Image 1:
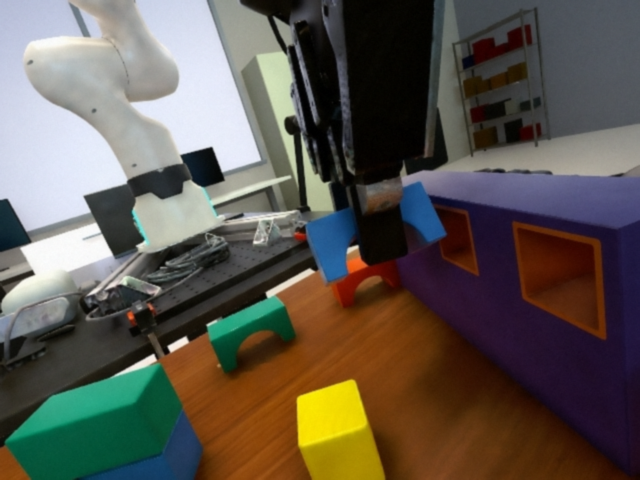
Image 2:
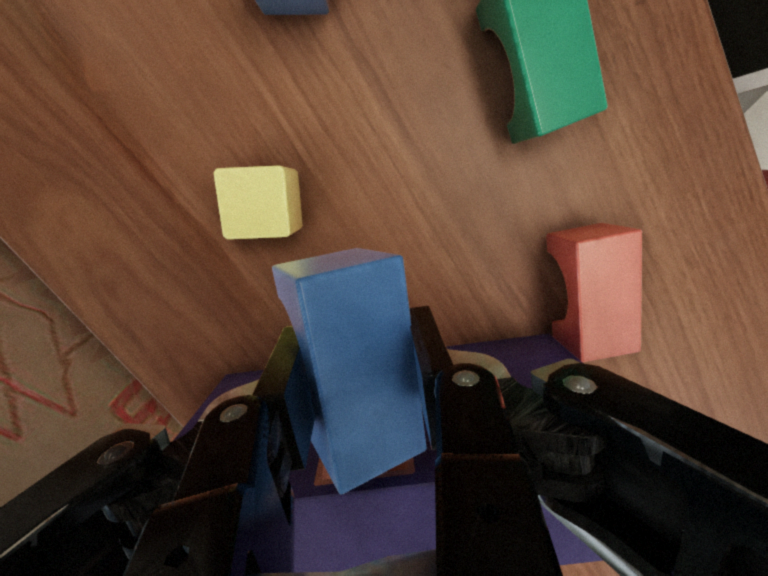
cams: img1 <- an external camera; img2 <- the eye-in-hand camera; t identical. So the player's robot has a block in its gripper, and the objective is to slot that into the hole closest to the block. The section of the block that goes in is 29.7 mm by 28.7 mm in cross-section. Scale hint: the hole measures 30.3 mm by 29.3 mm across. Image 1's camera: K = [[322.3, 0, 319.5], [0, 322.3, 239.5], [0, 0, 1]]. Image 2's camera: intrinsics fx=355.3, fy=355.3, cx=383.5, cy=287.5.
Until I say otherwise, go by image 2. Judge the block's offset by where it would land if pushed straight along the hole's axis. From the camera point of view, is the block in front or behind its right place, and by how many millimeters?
In front, 16 mm
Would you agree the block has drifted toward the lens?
Yes
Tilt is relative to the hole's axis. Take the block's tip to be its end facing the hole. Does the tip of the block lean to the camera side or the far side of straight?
It leans to the camera side, by 2°.
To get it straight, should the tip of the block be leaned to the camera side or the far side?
Lean it 2° to the far side.
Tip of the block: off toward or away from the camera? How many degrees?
Toward, 2°
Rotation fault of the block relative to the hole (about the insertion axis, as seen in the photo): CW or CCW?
CCW
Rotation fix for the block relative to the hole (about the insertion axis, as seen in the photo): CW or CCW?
CW
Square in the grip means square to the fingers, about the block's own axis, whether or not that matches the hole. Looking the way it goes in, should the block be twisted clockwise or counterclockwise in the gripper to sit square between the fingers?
It should be twisted clockwise in the gripper.
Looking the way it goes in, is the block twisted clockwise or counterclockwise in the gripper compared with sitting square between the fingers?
It's twisted counterclockwise in the gripper.
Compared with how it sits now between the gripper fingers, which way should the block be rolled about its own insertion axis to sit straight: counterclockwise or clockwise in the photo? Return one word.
clockwise
